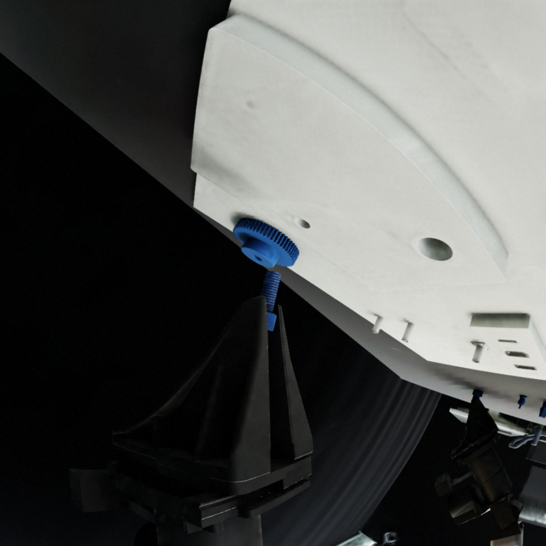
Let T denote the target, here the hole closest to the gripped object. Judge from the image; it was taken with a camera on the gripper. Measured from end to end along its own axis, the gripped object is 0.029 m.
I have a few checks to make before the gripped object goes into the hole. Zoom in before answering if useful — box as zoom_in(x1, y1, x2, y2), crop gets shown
zoom_in(190, 160, 350, 320)
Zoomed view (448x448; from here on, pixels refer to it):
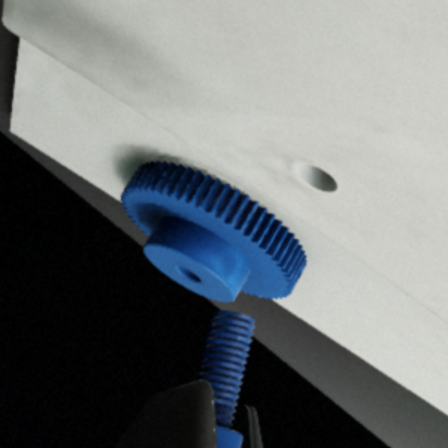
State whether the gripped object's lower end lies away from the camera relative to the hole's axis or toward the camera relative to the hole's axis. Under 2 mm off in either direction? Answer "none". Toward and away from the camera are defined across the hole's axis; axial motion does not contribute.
Toward
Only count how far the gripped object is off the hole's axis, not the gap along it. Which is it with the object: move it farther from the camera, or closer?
Move it farther from the camera, 4.8 mm.
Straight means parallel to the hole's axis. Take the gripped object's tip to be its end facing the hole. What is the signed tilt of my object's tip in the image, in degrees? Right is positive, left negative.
-15°
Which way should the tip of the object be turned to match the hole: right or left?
Right
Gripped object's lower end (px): (234, 317)
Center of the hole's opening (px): (316, 178)
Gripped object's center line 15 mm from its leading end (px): (215, 397)
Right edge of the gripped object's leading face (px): (256, 322)
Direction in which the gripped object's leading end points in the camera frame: [0.23, -0.95, 0.23]
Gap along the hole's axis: 34.6 mm
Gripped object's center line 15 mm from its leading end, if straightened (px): (194, 388)
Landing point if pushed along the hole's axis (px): (318, 167)
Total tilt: 15 degrees
